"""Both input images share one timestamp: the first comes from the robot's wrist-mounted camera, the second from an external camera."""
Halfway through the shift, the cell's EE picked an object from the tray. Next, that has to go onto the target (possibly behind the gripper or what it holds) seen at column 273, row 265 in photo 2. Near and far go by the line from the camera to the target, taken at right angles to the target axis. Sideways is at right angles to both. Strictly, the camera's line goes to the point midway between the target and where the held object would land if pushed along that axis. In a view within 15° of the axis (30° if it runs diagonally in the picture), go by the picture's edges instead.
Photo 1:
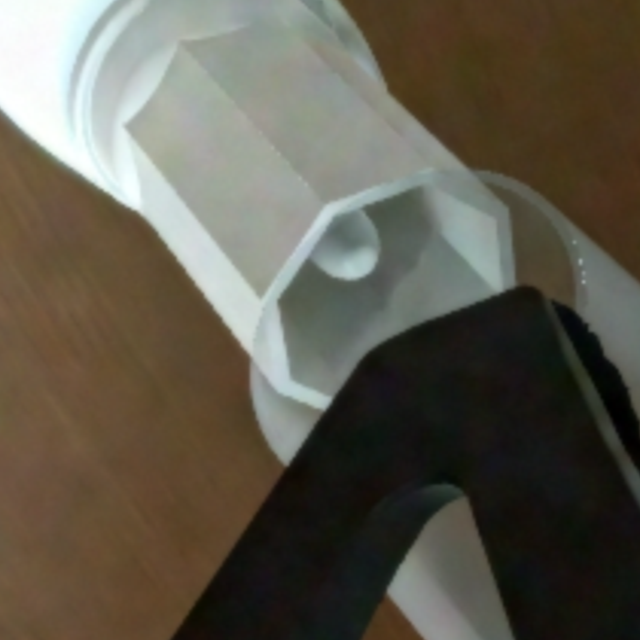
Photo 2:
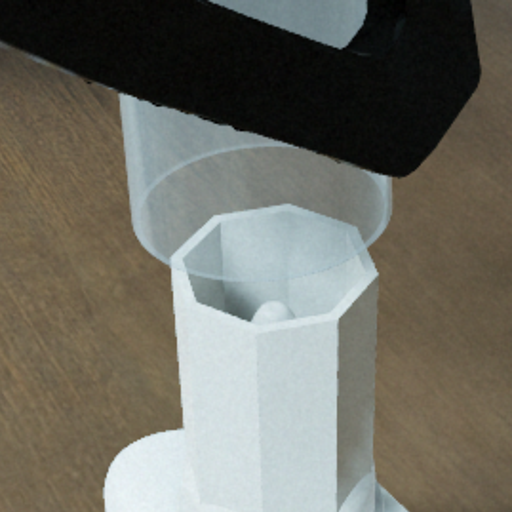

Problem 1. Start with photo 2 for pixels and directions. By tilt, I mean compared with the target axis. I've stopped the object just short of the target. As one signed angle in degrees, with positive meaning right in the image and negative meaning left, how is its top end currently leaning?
-2°
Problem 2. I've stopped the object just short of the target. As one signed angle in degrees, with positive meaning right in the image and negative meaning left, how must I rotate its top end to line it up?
2°
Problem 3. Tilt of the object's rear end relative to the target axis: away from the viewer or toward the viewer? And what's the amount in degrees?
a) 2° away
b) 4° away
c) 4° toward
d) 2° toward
b
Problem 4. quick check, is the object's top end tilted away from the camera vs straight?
yes
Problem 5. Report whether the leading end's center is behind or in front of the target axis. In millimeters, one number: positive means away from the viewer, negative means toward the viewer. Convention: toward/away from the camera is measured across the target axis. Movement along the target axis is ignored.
1.0
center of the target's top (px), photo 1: (394, 299)
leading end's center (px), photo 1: (423, 338)
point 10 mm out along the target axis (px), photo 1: (445, 357)
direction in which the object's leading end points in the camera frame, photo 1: [-0.46, -0.40, 0.80]
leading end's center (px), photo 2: (261, 208)
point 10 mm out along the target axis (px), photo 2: (271, 199)
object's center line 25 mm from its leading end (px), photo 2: (248, 17)
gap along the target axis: 8.0 mm
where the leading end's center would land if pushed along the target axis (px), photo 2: (263, 261)
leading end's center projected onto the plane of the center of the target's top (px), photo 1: (382, 292)
